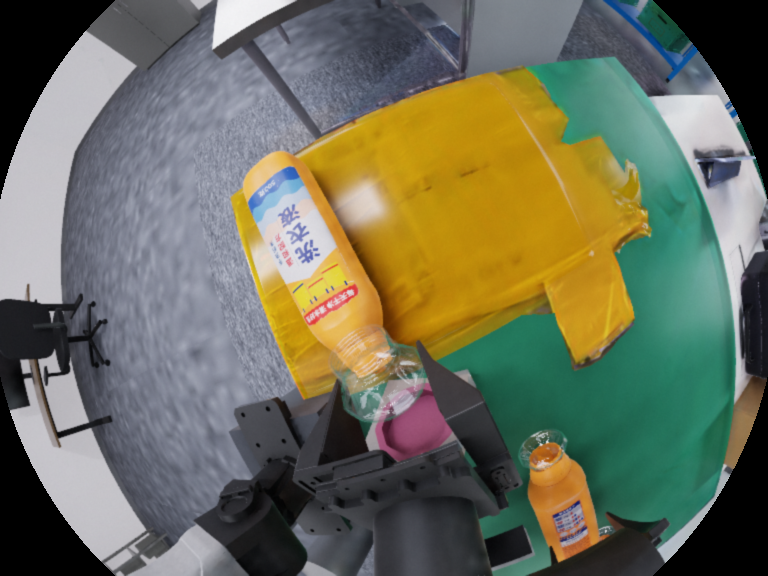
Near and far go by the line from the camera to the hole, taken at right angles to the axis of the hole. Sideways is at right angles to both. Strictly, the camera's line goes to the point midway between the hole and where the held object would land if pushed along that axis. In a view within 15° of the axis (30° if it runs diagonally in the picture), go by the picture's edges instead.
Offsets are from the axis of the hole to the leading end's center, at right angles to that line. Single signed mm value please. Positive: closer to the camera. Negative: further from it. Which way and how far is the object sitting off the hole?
14

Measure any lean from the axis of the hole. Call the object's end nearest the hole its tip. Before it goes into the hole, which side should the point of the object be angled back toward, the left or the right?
It should be angled back toward the right.

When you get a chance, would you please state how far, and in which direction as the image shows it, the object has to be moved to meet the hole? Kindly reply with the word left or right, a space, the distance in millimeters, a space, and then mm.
left 4 mm
